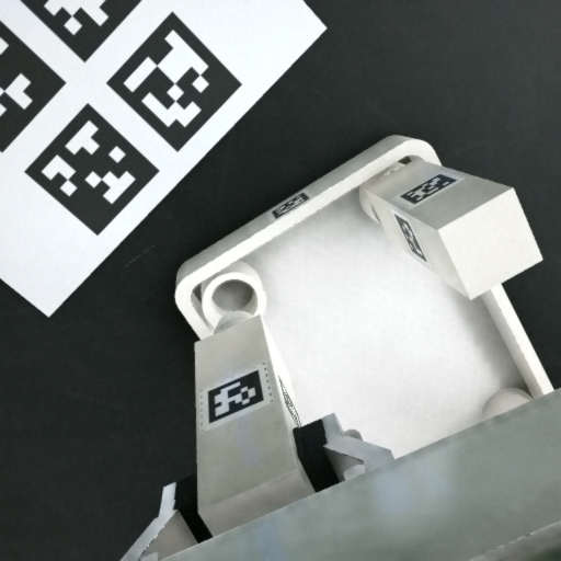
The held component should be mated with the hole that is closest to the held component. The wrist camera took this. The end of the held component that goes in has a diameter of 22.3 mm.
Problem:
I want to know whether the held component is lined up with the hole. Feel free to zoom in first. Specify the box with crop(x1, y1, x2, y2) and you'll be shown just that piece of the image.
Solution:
crop(130, 250, 330, 450)
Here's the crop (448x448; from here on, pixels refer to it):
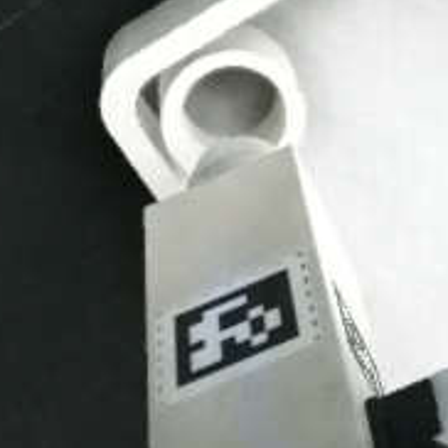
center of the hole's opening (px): x=233, y=117
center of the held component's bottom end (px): x=241, y=178
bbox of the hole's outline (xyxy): [179, 66, 286, 167]
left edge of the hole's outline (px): x=179, y=128
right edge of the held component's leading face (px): x=289, y=168
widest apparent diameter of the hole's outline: 108 px
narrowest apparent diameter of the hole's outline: 101 px
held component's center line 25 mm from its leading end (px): x=250, y=236
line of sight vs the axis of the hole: 19°
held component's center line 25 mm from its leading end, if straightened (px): x=250, y=224
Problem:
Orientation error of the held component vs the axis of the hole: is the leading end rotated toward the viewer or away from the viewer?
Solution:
toward
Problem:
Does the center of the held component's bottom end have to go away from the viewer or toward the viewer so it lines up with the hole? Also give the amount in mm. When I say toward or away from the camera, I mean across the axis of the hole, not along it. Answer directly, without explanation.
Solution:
toward, 2.6 mm
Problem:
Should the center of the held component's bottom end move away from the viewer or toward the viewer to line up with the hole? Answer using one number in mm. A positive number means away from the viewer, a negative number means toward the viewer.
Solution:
-2.6
